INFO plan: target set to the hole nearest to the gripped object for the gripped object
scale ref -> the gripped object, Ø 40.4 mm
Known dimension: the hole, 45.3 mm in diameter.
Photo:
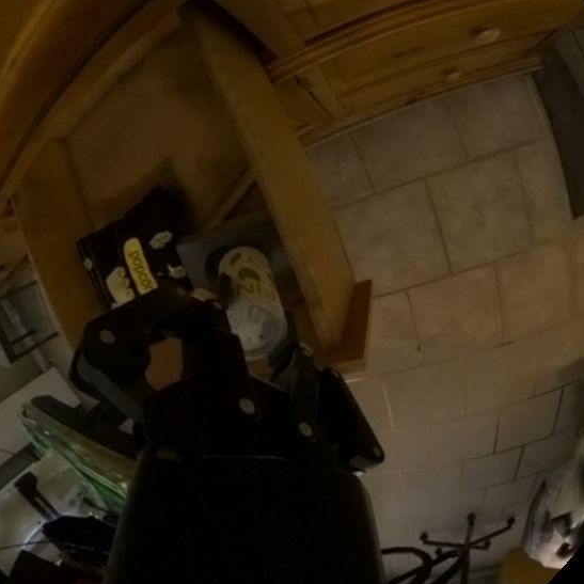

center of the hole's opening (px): [230, 269]
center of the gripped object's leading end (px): [244, 269]
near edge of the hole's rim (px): [234, 245]
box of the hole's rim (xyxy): [204, 245, 256, 292]
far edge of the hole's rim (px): [226, 292]
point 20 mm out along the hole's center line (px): [227, 280]
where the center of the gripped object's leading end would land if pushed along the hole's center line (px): [244, 264]
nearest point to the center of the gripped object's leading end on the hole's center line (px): [229, 274]
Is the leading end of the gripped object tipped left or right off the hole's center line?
left
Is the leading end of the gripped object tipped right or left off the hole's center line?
left
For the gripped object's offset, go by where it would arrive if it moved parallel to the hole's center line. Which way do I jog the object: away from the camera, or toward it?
away
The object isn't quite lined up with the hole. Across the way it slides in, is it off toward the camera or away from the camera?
toward
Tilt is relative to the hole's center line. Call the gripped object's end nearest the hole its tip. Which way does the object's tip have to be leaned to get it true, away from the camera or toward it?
Toward
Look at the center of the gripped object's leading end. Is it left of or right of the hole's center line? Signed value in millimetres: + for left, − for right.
-11.3
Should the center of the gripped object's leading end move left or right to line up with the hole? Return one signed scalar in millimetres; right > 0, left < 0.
-11.3
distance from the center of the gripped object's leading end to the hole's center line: 13.5 mm
